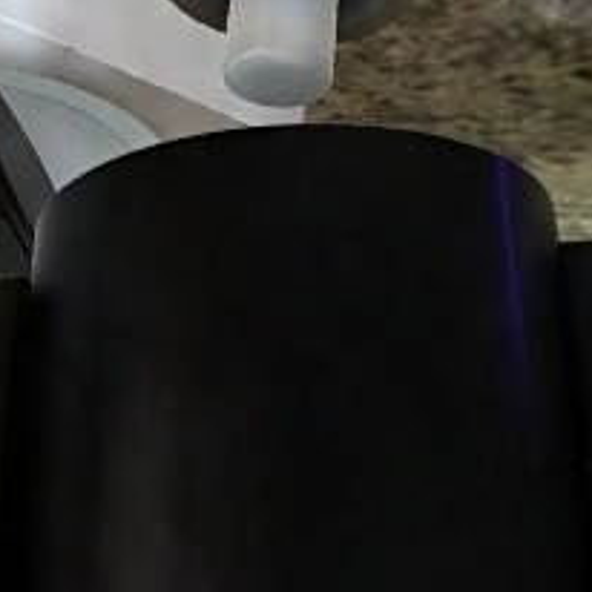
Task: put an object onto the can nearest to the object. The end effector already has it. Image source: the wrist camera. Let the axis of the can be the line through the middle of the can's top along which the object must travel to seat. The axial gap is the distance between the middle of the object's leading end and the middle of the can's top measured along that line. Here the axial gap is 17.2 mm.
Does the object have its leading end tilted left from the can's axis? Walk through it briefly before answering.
Leading end at (299,237)
30 mm back along its center line: (307,556)
If it were straight, that would be at (275,555)
The difference has a component of 32.1 px right
At about 11.31 px/mm, that's 32.1 / 11.31 = 2.8 mm
Its rear end leans asin(2.8 / 30) = 5° that way, so its leading end points left
=> Yes
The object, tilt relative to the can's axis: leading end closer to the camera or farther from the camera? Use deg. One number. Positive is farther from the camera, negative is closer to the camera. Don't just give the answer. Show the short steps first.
If it were straight, the object would be seen about 68° from end-on
It's seen about 68° from end-on
Its rear end leans 68 - 68 = 0°
=> 0
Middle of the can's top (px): (276,86)
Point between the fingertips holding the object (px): (300,271)
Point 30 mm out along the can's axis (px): (250,361)
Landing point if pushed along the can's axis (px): (310,88)
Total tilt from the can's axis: 5°
